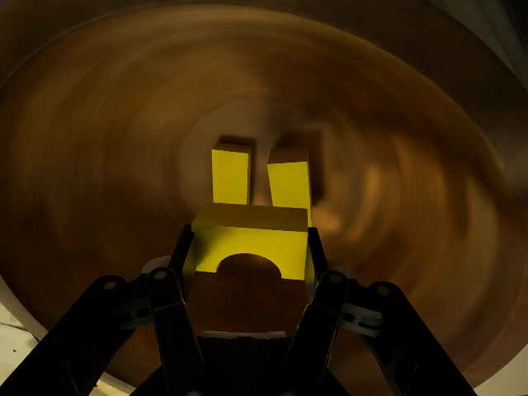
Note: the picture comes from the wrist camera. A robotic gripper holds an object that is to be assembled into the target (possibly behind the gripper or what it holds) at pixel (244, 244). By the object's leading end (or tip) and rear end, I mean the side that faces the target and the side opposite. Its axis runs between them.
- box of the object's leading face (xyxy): [206, 201, 307, 251]
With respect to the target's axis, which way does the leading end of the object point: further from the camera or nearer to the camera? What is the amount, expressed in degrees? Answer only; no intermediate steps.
further, 10°
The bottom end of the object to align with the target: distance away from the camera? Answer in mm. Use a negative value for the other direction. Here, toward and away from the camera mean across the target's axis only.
+20.2
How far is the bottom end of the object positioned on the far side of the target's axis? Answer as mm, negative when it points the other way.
-20.2
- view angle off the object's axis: 29°
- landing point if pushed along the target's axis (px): [256, 222]
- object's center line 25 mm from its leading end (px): [249, 248]
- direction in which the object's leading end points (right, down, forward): [0.11, -0.38, 0.92]
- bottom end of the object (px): [256, 226]
